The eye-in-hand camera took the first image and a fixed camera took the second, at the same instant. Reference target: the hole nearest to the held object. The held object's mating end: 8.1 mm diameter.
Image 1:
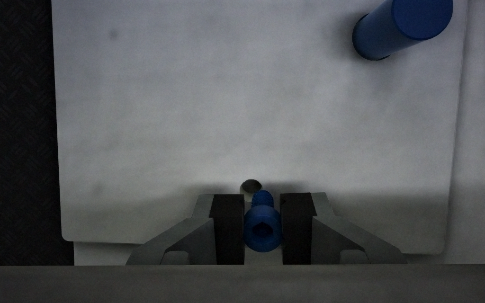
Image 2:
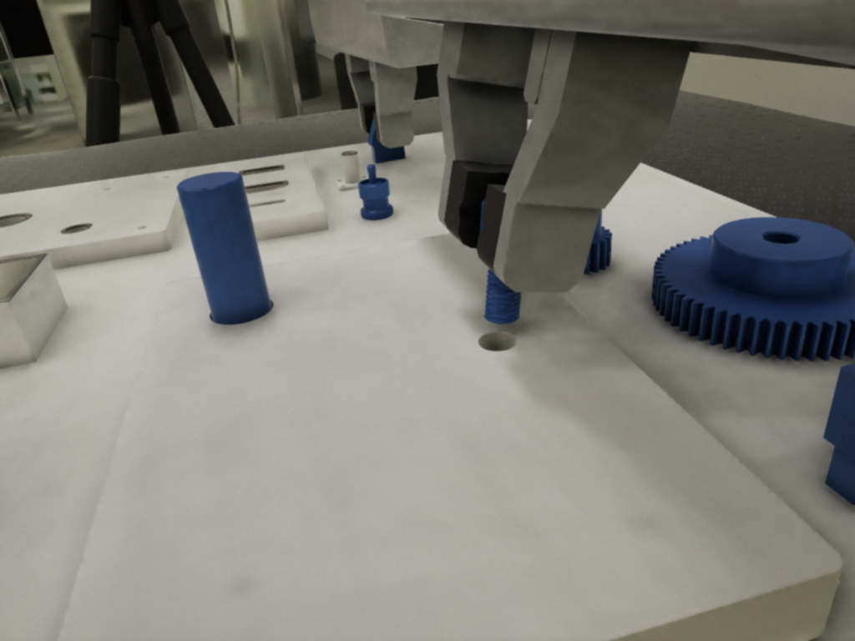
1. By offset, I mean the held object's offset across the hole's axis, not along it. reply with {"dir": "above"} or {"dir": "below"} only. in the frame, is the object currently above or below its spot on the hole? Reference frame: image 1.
{"dir": "below"}

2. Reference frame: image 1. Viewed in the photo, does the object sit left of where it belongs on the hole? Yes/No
No

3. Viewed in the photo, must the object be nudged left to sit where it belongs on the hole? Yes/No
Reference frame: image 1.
Yes

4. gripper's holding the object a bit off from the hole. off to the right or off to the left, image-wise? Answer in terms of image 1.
to the right

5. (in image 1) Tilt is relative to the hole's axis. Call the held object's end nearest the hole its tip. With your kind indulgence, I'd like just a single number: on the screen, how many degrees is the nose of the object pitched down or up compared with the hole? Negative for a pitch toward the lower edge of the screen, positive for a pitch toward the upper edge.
+6°
